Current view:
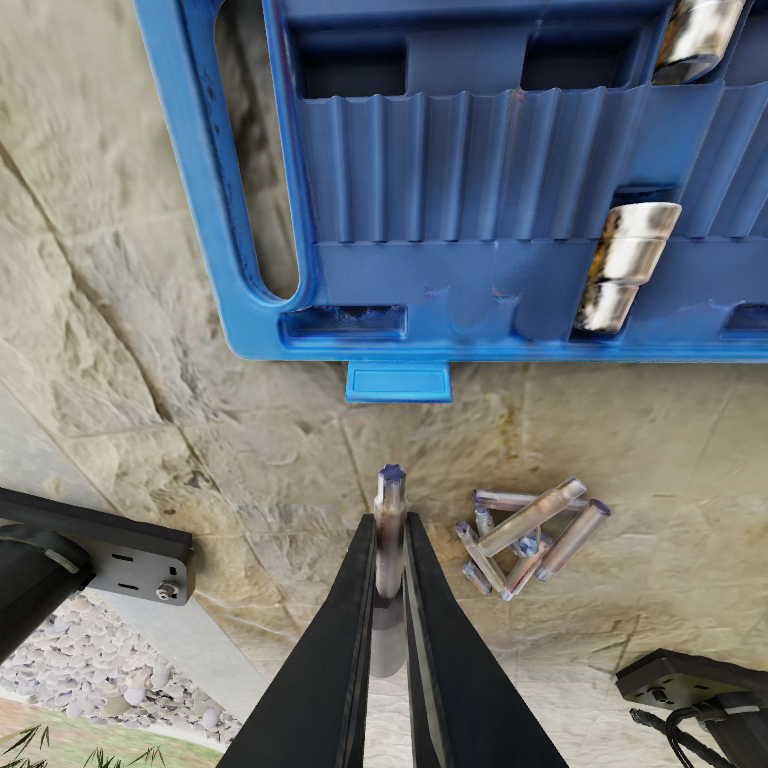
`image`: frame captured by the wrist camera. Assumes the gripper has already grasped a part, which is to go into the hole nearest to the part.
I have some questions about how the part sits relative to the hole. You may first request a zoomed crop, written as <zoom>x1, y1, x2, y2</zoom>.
<zoom>330, 520, 450, 640</zoom>
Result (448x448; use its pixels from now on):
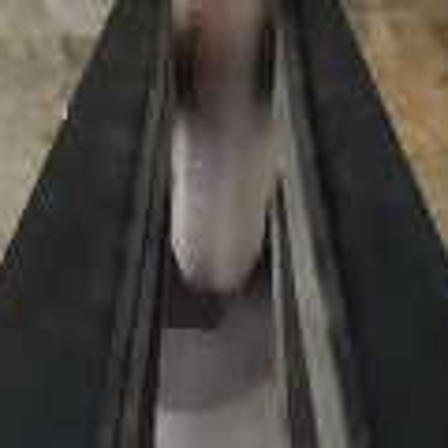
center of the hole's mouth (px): (190, 265)
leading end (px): (215, 245)
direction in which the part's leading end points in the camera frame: [-0.01, 0.86, 0.51]
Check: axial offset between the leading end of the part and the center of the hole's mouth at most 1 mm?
yes
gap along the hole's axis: 0.8 mm
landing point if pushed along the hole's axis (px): (215, 249)
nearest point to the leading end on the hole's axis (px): (190, 261)
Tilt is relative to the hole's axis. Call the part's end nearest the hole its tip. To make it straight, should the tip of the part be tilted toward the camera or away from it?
The tip should be tilted 6° toward the camera.
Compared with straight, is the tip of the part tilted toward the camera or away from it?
The tip is tilted 6° away from the camera.
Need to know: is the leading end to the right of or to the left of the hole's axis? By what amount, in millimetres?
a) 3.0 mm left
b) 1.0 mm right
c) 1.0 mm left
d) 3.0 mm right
d
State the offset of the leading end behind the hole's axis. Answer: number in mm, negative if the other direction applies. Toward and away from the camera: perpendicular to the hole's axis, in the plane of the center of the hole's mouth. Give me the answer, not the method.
1.6
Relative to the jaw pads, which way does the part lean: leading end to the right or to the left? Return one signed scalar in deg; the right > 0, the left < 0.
0
